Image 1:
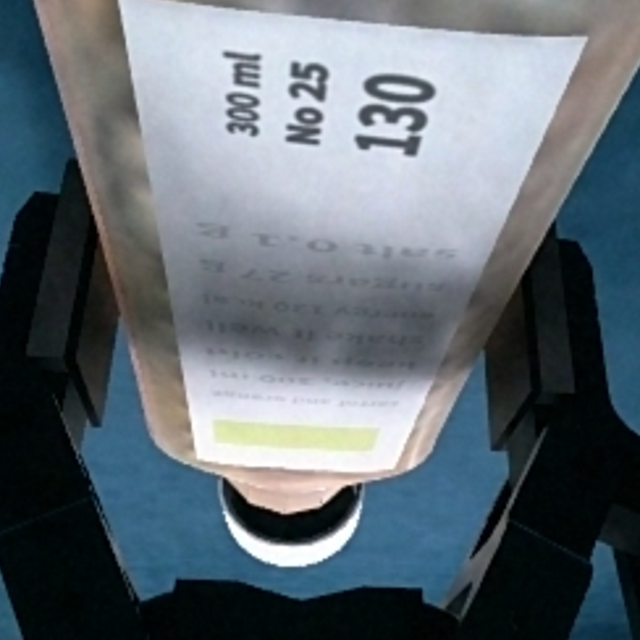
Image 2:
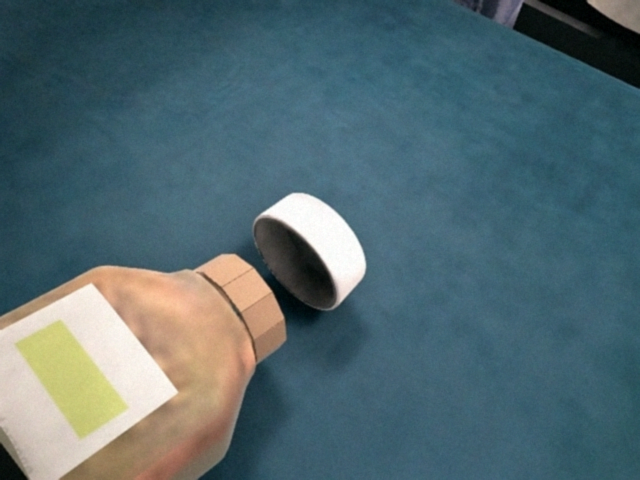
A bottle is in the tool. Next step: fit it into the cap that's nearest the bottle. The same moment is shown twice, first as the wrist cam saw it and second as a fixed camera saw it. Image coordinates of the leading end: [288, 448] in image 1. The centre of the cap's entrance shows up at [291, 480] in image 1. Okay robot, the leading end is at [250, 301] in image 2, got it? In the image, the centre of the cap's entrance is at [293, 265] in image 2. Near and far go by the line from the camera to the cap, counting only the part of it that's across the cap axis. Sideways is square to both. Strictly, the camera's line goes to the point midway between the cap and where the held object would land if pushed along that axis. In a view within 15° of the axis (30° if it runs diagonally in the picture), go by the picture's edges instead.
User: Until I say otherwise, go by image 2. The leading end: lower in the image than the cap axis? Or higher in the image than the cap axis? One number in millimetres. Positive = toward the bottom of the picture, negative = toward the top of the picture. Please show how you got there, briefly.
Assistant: Leading end at [250, 301], cap at [293, 265]
Gap along the axis ≈ 20.9 mm
Pushed straight in, it lands at [294, 262]
Its miss has a component of 1.2 px toward the top of the picture
Scale that way ≈ 2.89 px/mm
Offset = 1.2 / 2.89 = 0.4 mm
Answer: -0.4
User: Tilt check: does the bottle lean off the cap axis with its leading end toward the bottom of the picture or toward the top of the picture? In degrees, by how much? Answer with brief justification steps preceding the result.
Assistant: Leading end at [250, 301]
50 mm back along its center line: [105, 395]
If it were straight, that would be at [119, 415]
The difference has a component of 24.0 px toward the top of the picture
At about 3.63 px/mm, that's 24.0 / 3.63 = 6.6 mm
Its rear end leans asin(6.6 / 50) = 8° that way, so its leading end points toward the bottom of the picture
Answer: 8 degrees down
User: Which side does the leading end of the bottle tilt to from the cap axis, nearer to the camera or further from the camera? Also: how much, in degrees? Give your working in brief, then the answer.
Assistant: If it were straight, the bottle would be seen about 72° from end-on
It's seen about 67° from end-on
Its rear end leans 72 - 67 = 5° nearer to the camera, so its leading end points further from the camera
Answer: 5 degrees further
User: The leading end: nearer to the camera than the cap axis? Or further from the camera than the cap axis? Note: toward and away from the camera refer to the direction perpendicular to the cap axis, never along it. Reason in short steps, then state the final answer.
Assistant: Image 2: leading end at [250, 301], cap at [293, 265]
Image 1: leading end at [288, 448], cap at [291, 480]
Let g be the gap along the axis, d the offset away from image 2's camera, and s the offset downward in image 2
s ≈ -0.4 mm
In image 2 it looks 18.4 mm out along the axis: 0.91 g + 0.41 d = 18.4
In image 1 it looks 8.3 mm out along the axis: 0.47 g + 0.77 d + 0.42 s = 8.3
Solving: g = 21.1 mm, d = -1.9 mm
Answer: Nearer
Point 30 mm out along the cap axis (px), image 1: [288, 424]
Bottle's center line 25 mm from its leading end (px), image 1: [293, 408]
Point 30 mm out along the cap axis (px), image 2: [229, 321]
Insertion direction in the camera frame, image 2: [0.66, -0.58, 0.47]
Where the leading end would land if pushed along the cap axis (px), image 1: [290, 485]
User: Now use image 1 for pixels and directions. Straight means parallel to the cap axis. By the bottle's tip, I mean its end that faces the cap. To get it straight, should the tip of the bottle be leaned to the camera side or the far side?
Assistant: Lean it 8° to the camera side.
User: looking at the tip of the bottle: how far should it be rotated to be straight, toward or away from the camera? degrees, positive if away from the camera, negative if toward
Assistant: -8°
